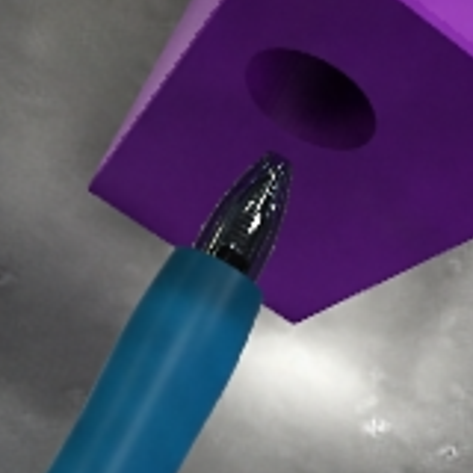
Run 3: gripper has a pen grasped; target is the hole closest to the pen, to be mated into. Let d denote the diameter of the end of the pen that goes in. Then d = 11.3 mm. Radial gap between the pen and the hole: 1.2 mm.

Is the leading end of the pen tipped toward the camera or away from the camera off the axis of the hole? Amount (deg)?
toward, 7°
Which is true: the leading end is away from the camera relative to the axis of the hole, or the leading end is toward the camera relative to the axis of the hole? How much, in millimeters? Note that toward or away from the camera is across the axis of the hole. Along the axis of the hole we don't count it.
away, 1.6 mm
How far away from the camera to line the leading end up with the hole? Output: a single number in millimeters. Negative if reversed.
-1.6
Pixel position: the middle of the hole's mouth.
(309, 101)
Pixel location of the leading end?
(279, 160)
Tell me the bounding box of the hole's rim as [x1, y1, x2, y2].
[245, 48, 376, 150]
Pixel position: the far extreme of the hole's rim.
(292, 135)
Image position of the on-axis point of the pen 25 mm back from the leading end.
(156, 394)
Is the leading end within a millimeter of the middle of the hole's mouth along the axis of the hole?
no
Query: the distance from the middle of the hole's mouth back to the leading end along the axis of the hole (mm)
5.8 mm
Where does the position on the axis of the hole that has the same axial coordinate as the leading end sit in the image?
(282, 152)
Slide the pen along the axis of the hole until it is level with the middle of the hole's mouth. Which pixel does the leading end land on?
(306, 110)
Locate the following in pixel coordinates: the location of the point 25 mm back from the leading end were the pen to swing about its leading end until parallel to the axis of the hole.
(159, 387)
